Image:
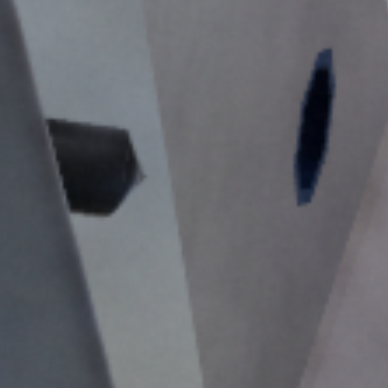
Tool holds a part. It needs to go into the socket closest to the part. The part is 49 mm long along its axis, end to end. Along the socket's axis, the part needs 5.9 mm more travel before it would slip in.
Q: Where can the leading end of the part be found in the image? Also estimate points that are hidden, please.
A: x=145, y=176
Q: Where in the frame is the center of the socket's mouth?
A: x=314, y=127
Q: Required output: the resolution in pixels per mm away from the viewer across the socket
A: 5.9
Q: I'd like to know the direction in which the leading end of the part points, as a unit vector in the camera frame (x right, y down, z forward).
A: [0.95, 0.16, 0.27]
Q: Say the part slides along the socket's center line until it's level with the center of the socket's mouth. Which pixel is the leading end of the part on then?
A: x=265, y=191
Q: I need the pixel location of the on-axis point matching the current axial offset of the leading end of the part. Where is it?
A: x=188, y=111
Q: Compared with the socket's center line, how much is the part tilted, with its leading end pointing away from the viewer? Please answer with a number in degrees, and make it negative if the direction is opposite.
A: 6.9
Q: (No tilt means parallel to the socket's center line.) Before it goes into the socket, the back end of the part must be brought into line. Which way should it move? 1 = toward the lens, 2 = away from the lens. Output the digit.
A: 2
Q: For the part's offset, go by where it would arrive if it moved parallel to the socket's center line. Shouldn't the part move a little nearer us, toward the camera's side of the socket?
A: Yes
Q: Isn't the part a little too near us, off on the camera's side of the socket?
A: No
